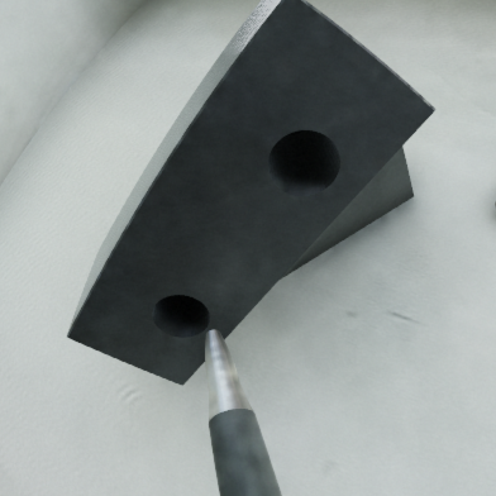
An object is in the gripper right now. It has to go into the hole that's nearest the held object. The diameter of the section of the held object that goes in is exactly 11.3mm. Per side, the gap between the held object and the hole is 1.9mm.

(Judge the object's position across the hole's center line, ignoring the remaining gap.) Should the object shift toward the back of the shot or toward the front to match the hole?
Toward the back
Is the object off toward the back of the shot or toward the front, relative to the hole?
Toward the front
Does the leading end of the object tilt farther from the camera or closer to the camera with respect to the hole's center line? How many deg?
5° closer
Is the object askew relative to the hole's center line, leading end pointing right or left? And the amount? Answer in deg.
11° left
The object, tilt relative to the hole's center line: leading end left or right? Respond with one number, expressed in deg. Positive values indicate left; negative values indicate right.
11
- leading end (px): (212,333)
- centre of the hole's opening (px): (181,317)
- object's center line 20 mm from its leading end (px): (228,405)
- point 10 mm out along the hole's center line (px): (177,345)
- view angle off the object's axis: 52°
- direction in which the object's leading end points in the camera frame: [-0.26, -0.72, 0.65]
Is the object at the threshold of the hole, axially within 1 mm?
no
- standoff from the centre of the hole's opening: 9.8 mm
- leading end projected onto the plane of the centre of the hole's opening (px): (214,305)
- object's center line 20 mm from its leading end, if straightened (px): (210,401)
